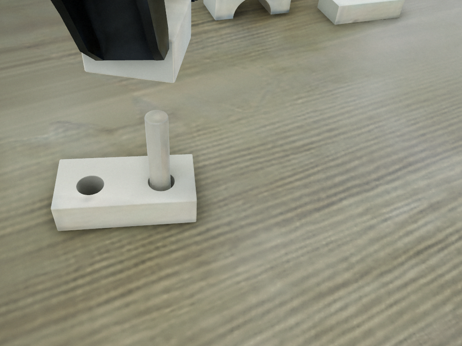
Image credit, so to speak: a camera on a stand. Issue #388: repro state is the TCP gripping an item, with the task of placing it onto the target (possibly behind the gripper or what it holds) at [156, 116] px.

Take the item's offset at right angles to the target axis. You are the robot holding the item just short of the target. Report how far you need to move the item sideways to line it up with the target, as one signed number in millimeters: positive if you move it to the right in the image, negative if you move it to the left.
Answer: +4.0 mm
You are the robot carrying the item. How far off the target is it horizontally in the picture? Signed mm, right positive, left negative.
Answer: -4.0 mm
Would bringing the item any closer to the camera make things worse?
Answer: Yes
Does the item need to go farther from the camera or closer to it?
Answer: Farther from the camera, by 2.7 mm.
